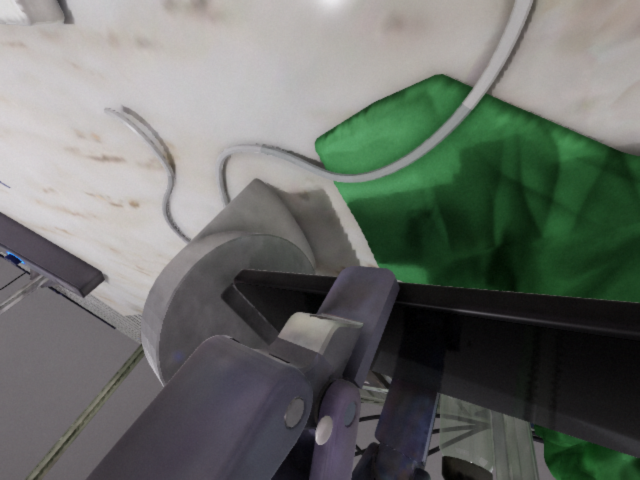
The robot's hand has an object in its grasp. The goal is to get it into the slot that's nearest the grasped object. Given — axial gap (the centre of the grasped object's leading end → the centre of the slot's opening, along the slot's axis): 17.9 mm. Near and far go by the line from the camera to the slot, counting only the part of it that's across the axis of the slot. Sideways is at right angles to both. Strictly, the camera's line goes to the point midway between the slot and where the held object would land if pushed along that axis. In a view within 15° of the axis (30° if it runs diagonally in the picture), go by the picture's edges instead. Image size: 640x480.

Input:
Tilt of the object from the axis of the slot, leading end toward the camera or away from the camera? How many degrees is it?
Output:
Toward, 1°
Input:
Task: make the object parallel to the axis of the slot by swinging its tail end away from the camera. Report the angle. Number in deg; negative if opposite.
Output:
-1
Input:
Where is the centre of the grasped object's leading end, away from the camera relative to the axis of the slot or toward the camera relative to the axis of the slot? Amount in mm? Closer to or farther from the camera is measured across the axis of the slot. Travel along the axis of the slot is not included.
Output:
Toward, 14.7 mm
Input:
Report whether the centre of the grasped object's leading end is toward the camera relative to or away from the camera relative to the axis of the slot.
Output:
Toward
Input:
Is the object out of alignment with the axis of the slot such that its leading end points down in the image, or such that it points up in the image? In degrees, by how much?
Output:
Down, 8°
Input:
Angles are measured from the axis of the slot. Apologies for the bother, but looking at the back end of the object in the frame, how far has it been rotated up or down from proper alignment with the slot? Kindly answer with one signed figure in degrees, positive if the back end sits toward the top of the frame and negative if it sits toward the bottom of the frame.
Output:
+8°
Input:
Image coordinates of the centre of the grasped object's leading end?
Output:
(265,309)
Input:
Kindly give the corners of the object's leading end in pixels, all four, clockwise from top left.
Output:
(240,272), (292,330), (285,340), (230,283)
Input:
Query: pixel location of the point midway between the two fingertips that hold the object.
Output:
(405,315)
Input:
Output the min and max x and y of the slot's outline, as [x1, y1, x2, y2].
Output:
[218, 281, 288, 355]
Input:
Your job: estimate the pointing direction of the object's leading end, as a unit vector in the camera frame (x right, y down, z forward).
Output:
[-0.79, 0.02, 0.62]
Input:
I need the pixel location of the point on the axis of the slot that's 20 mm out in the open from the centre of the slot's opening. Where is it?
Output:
(274,331)
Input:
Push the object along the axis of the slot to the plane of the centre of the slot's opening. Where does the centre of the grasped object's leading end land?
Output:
(250,302)
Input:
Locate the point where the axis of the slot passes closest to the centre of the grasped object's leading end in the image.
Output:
(272,330)
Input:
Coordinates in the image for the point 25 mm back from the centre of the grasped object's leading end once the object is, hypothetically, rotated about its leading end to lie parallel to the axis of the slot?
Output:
(289,321)
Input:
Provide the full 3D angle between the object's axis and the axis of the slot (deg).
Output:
8°
